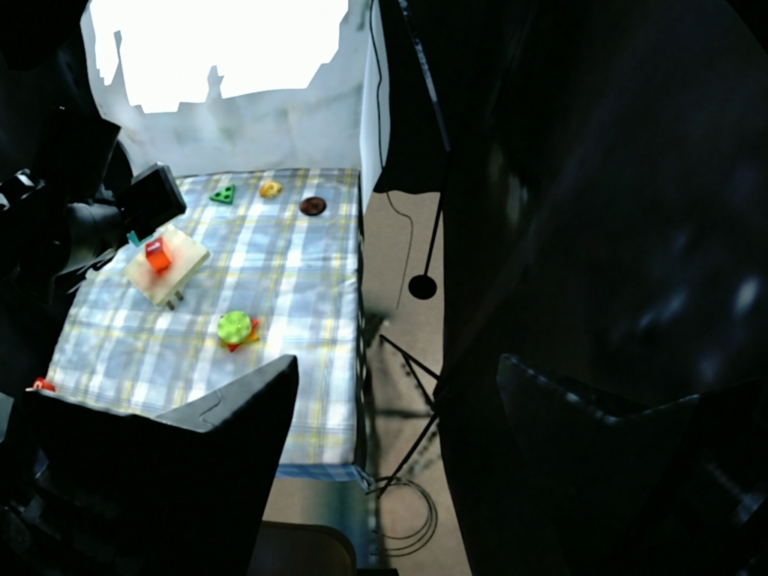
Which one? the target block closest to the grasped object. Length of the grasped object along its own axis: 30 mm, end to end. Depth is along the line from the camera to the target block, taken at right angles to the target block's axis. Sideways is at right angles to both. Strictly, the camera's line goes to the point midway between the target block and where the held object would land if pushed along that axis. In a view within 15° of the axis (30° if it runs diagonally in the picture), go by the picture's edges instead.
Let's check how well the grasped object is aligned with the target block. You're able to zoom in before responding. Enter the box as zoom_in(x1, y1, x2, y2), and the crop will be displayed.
zoom_in(100, 180, 200, 280)
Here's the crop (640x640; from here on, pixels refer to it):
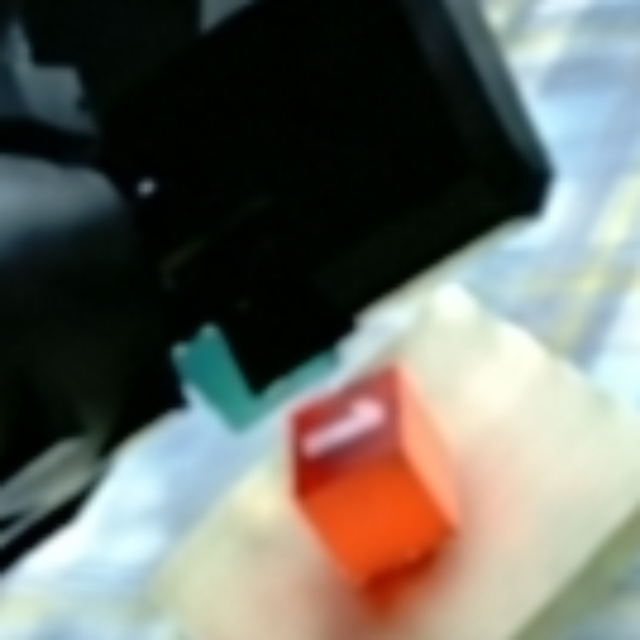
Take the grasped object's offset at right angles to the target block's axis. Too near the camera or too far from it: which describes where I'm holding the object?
Too near the camera.
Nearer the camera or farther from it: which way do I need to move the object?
Farther from it.
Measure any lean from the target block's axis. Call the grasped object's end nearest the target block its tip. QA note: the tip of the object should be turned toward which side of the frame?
Left
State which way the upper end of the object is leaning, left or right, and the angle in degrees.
Left, 9 degrees
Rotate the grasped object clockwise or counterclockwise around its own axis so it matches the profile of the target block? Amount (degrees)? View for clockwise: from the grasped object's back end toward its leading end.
Clockwise, 3°
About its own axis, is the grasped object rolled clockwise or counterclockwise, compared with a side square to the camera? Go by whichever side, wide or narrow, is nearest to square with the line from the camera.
Clockwise
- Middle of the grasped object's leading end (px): [284, 356]
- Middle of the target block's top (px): [343, 429]
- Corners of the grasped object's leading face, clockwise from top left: [230, 348], [332, 276], [343, 365], [237, 439]
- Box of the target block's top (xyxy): [285, 358, 405, 502]
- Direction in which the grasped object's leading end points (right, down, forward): [0.09, 0.48, 0.87]
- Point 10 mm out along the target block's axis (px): [324, 398]
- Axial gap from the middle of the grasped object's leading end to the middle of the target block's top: 27.2 mm
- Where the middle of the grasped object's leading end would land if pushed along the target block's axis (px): [339, 441]
